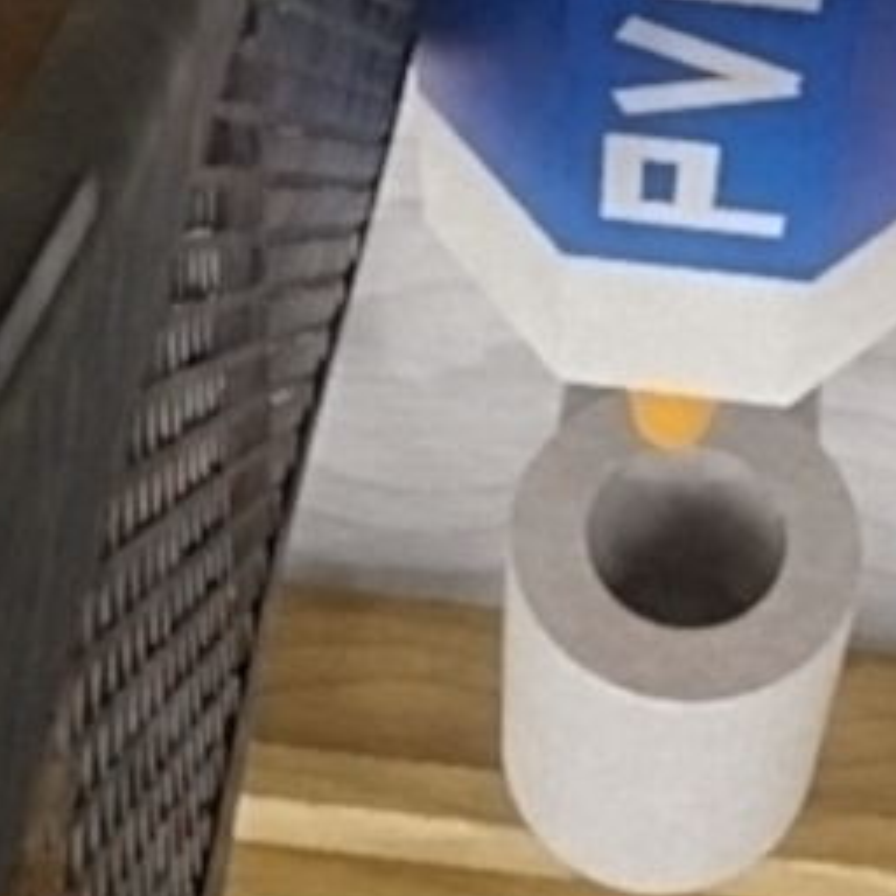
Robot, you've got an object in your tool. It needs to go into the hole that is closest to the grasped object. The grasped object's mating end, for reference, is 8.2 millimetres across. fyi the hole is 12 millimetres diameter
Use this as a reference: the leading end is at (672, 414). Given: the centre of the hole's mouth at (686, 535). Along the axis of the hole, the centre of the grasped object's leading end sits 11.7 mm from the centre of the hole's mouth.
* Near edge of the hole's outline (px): (675, 629)
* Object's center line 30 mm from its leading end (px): (703, 125)
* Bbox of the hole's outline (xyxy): [585, 445, 788, 630]
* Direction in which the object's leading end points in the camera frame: [-0.05, 0.58, 0.81]
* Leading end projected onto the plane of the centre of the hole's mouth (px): (659, 515)
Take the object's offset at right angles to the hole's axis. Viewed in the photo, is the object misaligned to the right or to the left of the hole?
Left
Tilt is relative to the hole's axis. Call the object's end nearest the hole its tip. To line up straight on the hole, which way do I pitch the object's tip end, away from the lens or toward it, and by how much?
Toward the lens, 5°
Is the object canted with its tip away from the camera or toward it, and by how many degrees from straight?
Tip away from the camera, 5°
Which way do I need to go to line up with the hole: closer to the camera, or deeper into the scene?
Closer to the camera.
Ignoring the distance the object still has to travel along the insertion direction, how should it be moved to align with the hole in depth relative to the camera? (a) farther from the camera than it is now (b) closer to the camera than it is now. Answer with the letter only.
b
